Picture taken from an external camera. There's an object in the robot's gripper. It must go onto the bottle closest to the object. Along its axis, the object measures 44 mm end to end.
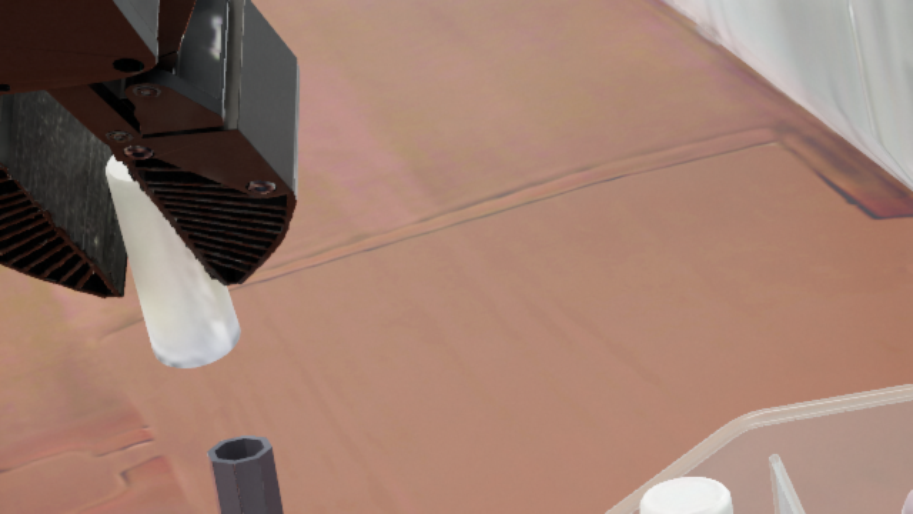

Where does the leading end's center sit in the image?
[196, 339]

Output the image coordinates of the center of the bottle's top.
[239, 449]

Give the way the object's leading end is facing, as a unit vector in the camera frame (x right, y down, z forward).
[0.19, 0.79, 0.58]

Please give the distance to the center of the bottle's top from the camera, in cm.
71.7 cm

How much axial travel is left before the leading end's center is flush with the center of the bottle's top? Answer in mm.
24.9 mm

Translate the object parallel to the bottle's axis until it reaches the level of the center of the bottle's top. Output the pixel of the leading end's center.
[217, 455]

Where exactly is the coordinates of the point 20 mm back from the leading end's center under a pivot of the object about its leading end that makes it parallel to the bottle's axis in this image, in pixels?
[179, 244]

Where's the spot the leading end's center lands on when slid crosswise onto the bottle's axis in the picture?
[219, 333]

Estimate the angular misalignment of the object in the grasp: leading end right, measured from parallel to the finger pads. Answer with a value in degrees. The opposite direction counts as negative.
0

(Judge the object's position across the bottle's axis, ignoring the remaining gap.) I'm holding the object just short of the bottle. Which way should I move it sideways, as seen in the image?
Right.

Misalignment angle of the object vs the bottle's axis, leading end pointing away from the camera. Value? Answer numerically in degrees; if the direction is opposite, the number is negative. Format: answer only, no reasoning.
14

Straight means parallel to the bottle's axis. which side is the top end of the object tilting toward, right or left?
left

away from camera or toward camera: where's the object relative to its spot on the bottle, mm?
toward camera, 1.1 mm

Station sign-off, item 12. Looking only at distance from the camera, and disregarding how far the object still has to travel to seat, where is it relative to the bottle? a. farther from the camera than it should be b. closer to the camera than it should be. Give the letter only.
b
